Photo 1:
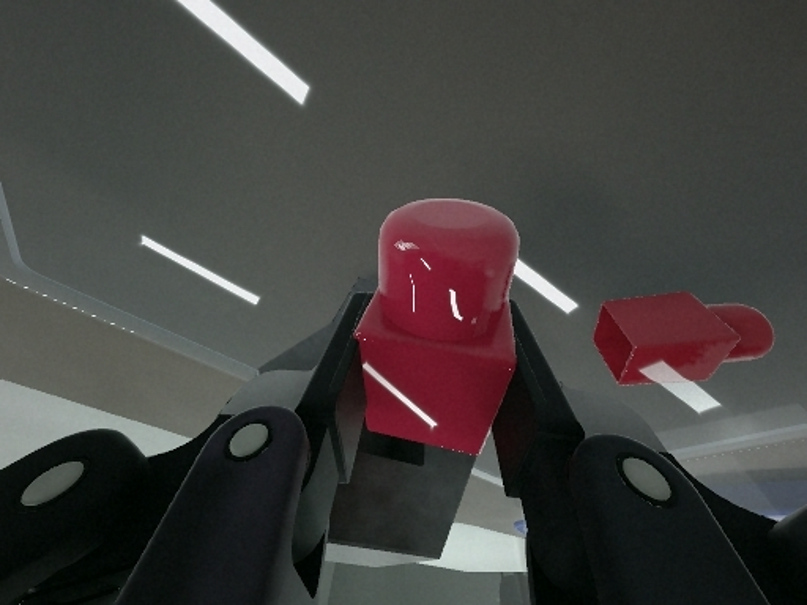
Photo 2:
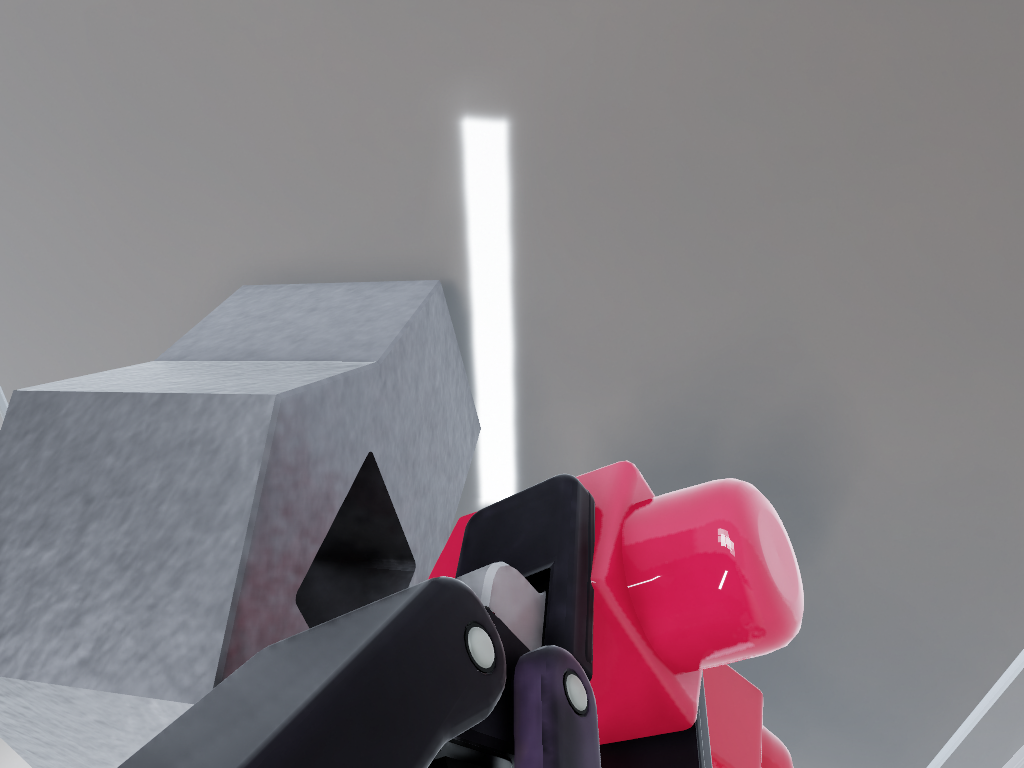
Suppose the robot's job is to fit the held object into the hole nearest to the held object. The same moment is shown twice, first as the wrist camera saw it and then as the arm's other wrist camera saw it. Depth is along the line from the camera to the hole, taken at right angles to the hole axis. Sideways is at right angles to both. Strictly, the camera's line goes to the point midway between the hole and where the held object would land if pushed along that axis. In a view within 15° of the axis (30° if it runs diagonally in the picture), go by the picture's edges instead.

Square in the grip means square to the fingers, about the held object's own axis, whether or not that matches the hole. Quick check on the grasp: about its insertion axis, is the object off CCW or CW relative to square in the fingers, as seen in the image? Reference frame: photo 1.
CW
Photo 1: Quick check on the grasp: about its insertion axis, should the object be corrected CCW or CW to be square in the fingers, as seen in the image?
CCW
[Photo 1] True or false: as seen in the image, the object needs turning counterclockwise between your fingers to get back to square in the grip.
True
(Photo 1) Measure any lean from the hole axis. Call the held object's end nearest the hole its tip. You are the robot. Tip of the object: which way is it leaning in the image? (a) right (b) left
a
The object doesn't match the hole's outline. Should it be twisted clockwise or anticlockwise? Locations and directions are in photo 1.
anticlockwise
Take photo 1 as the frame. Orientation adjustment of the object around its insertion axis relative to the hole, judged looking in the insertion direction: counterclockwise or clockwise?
counterclockwise
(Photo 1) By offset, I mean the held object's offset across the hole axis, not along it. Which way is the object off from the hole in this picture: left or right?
right
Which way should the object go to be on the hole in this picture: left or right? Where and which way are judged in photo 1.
left
